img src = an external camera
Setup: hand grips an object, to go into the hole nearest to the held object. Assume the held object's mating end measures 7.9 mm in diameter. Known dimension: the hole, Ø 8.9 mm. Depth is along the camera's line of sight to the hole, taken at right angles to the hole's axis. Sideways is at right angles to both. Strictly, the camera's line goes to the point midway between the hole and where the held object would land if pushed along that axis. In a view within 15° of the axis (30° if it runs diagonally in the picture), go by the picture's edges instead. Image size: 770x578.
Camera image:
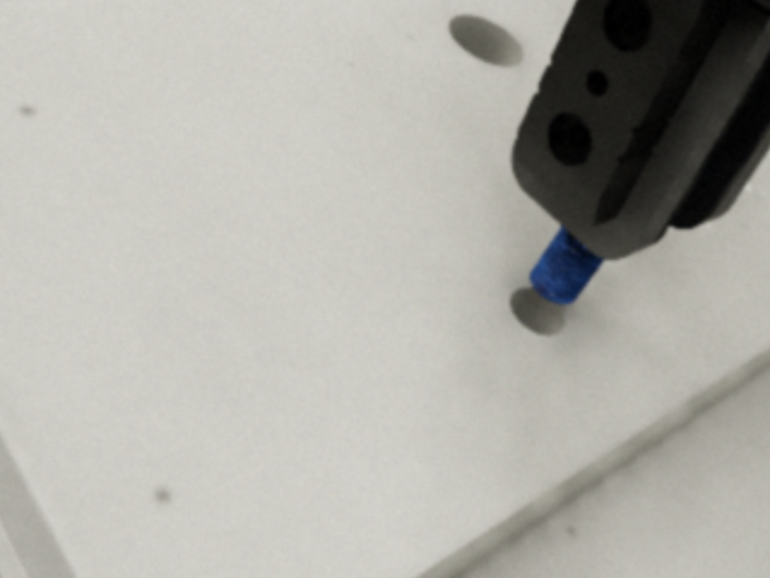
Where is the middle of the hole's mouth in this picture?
(538, 310)
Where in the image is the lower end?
(553, 285)
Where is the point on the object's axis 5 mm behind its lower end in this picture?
(568, 264)
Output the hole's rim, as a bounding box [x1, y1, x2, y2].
[511, 287, 565, 334]
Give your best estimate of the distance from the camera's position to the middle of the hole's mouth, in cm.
14.7 cm
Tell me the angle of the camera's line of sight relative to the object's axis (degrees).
52°
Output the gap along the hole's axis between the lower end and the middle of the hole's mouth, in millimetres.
2.6 mm
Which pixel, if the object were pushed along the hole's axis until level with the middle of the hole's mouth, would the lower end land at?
(545, 297)
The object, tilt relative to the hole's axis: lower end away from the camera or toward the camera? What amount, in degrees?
0°
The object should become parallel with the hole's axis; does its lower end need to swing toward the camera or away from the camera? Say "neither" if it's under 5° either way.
neither
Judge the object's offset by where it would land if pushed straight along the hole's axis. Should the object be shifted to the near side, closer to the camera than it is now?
Yes
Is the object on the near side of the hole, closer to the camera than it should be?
No
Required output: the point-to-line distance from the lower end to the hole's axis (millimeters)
3.7 mm
